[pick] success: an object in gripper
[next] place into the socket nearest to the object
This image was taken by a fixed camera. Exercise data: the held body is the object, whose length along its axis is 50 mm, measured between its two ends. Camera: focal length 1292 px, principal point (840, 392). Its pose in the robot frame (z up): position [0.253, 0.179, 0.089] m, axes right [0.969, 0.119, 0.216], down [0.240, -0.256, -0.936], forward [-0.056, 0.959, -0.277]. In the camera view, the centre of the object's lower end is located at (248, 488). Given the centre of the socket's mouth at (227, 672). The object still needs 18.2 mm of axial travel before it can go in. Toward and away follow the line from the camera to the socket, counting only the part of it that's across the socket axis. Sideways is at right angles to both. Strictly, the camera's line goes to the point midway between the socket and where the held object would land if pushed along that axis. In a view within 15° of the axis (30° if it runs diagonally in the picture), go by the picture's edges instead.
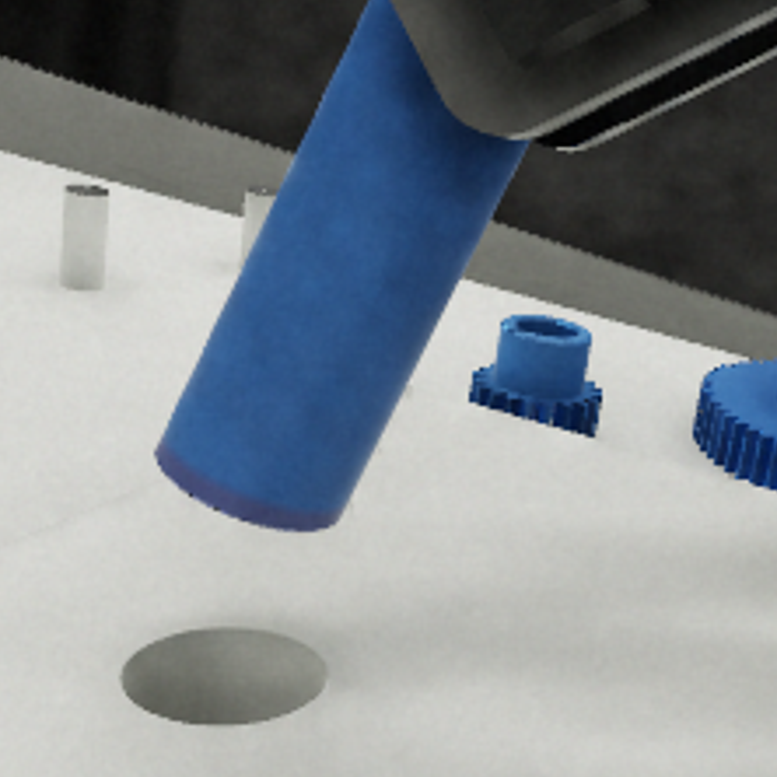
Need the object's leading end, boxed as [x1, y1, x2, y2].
[151, 442, 338, 536]

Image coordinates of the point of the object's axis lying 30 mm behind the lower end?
(399, 181)

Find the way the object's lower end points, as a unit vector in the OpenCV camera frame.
[-0.48, 0.87, 0.11]

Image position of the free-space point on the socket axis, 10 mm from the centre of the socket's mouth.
(237, 573)

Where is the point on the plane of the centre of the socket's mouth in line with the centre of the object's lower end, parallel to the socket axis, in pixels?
(230, 671)

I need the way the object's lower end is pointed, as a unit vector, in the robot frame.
[-0.26, -0.17, -0.95]

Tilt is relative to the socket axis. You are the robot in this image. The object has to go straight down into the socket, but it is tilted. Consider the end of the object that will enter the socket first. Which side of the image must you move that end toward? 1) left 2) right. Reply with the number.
2

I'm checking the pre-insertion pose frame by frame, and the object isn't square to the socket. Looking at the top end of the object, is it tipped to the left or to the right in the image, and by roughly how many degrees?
To the right, about 18°

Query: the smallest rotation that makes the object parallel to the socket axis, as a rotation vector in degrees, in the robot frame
[10, -15, 0]

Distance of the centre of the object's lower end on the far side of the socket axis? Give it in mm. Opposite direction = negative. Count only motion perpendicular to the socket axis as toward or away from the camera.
0.1

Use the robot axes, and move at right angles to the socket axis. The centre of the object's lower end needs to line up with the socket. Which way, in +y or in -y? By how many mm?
-y, 0.3 mm
